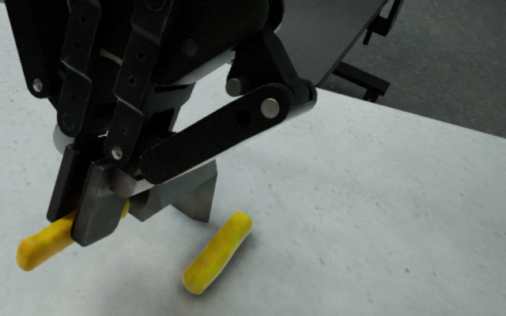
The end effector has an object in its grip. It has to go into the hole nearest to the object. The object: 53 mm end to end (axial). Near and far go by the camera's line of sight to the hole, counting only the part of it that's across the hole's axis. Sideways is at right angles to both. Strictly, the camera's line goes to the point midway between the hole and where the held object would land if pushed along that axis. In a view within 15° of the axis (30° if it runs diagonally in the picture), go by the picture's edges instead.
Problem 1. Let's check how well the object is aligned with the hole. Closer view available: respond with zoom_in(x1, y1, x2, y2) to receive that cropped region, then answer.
zoom_in(10, 140, 170, 300)
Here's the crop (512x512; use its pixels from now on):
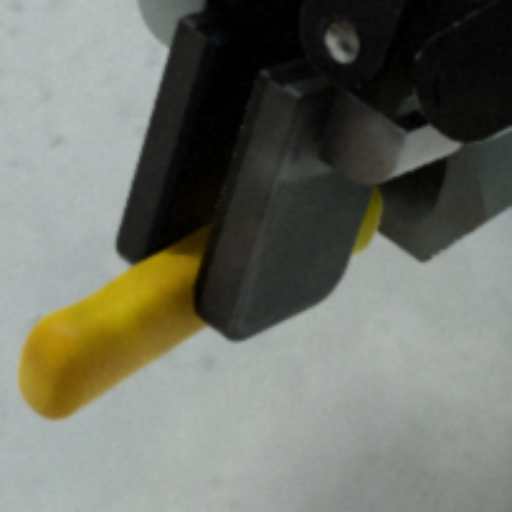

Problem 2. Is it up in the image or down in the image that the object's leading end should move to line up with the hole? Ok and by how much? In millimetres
up, 2.1 mm

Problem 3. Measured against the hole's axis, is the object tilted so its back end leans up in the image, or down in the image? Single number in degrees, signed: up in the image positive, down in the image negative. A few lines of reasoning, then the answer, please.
Leading end at (360, 200)
50 mm back along its center line: (57, 364)
If it were straight, that would be at (61, 371)
The difference has a component of 7.4 px up in the image
At about 8.74 px/mm, that's 7.4 / 8.74 = 0.8 mm
Its back end leans asin(0.8 / 50) = 1° that way, so its leading end points down in the image
Answer: 1

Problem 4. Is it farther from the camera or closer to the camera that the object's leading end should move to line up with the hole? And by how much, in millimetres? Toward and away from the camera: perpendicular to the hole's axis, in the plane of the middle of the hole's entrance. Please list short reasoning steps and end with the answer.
Leading end at (360, 200), hole at (399, 160)
Gap along the axis ≈ 1.9 mm
Pushed straight in, it lands at (369, 195)
Its miss has a component of 43.7 px farther from the camera
Scale that way ≈ 4.91 px/mm
Offset = 43.7 / 4.91 = 8.9 mm
Answer: closer, 8.9 mm

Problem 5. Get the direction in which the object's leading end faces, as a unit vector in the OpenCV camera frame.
[0.48, -0.31, 0.82]

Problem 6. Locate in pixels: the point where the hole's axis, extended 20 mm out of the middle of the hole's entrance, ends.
(295, 218)
